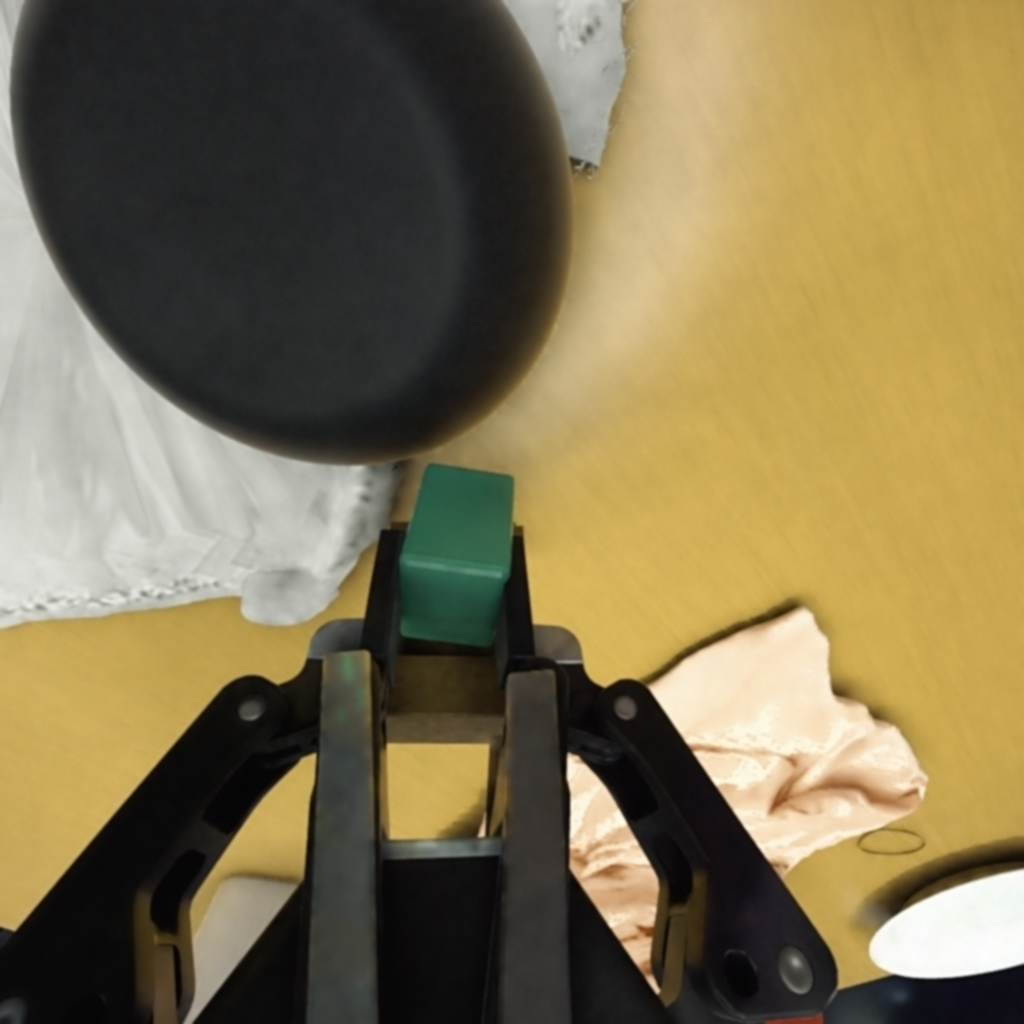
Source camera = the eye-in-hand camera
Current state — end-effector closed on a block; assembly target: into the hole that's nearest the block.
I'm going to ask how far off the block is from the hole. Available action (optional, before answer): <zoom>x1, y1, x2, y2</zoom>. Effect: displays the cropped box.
<zoom>300, 430, 580, 710</zoom>
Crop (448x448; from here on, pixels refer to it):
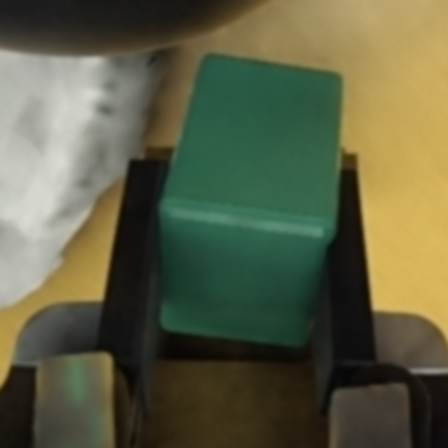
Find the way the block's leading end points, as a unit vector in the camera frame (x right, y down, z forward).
[-0.16, 0.71, 0.68]
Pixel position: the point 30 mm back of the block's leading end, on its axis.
(259, 159)
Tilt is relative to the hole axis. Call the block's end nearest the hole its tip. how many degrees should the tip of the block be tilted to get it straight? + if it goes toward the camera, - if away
-4°
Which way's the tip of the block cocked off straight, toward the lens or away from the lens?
Toward
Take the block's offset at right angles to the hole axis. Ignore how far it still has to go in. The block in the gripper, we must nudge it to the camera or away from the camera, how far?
Away from the camera, 1.9 mm.
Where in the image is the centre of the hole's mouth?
(238, 261)
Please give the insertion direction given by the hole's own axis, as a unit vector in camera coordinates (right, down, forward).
[-0.07, 0.66, 0.75]
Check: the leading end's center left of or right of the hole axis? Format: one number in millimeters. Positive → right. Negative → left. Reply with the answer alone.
1.8
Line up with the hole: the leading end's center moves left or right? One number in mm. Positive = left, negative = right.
1.8
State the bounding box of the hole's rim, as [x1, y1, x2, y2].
[144, 175, 316, 363]
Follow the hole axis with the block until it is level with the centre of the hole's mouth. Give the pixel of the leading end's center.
(247, 268)
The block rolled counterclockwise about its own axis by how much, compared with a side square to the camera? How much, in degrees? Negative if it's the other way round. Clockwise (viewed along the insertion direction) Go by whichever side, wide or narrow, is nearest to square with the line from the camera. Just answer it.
-2
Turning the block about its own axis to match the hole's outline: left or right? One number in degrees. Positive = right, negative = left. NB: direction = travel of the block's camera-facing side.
4
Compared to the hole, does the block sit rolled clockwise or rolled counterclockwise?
clockwise
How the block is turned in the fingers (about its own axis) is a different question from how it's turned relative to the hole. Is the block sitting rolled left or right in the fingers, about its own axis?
left
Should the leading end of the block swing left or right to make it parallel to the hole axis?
right
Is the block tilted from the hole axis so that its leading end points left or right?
left
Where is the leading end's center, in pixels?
(247, 257)
